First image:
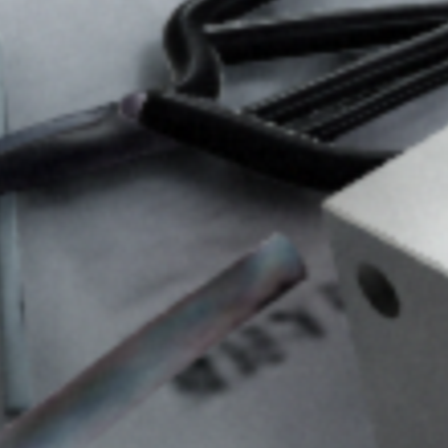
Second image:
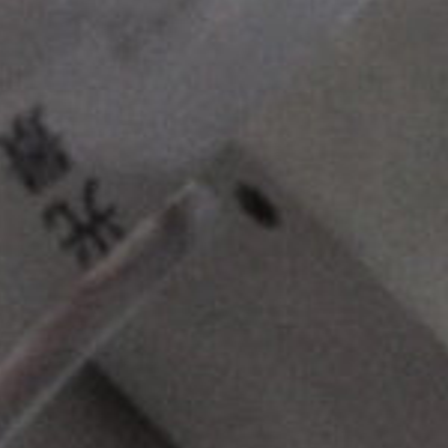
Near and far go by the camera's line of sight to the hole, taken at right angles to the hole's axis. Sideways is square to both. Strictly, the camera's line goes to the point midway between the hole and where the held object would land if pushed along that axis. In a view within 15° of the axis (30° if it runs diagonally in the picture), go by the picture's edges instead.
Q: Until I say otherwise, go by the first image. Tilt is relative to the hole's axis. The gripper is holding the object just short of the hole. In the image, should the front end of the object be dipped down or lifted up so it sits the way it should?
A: down
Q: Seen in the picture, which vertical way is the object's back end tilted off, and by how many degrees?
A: Down, 4°
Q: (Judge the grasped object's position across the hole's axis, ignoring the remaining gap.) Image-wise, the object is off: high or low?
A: High
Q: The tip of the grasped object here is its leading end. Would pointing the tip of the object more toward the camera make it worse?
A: Yes
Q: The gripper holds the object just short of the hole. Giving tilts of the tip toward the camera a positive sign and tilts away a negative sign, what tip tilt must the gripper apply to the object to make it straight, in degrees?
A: -3°
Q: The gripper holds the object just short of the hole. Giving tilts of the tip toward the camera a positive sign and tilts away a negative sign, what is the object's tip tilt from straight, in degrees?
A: +3°
